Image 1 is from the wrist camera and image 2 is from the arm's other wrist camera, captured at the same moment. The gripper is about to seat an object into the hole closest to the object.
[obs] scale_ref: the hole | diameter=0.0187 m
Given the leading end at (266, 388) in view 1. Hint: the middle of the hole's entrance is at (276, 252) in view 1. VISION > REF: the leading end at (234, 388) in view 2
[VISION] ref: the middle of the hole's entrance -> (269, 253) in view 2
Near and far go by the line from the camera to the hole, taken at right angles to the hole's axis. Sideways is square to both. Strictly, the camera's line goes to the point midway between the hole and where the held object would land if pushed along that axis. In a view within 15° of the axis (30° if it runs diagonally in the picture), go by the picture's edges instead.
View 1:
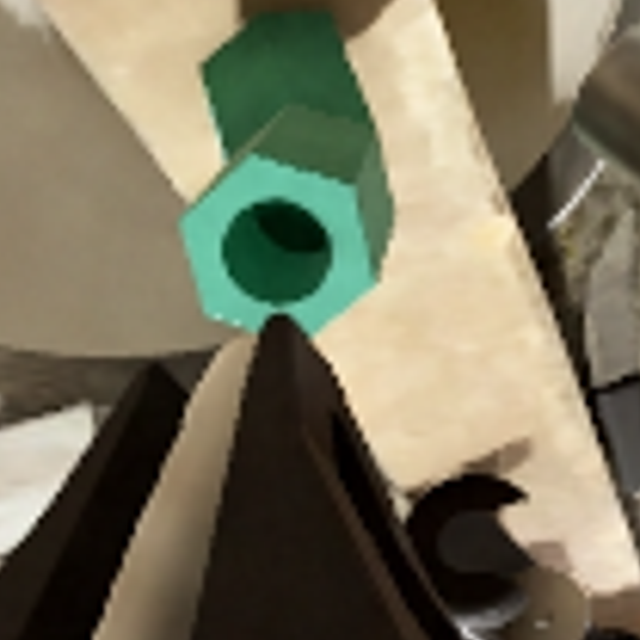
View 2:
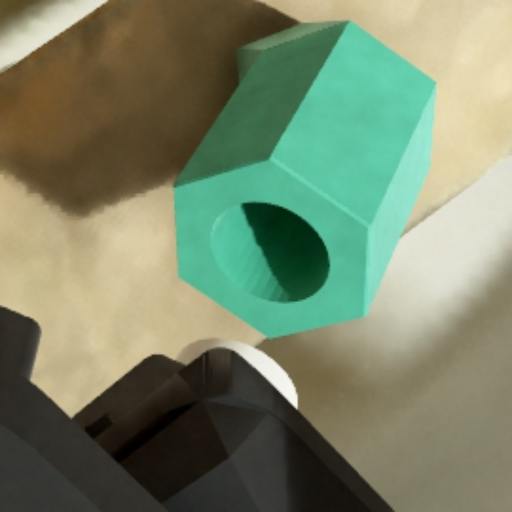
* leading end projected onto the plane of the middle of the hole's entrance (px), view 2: (316, 227)
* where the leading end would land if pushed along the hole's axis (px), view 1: (302, 303)
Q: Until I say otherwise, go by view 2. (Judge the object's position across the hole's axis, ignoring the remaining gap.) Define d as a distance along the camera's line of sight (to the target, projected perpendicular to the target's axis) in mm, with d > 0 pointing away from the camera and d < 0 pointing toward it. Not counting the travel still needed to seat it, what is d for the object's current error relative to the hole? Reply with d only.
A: -8.8
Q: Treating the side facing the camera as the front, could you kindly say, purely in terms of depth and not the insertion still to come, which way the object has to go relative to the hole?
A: Toward the back
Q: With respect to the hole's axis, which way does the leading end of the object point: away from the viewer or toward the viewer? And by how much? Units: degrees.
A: toward, 1 degree
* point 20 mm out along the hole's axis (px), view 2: (223, 339)
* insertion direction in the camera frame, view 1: [0.22, -0.36, 0.91]
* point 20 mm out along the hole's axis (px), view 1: (254, 293)
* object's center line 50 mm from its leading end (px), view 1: (176, 571)
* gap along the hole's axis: 35.0 mm
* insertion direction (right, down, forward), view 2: [0.27, -0.59, 0.76]
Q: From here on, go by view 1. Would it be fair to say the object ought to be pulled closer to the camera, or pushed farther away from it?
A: pulled
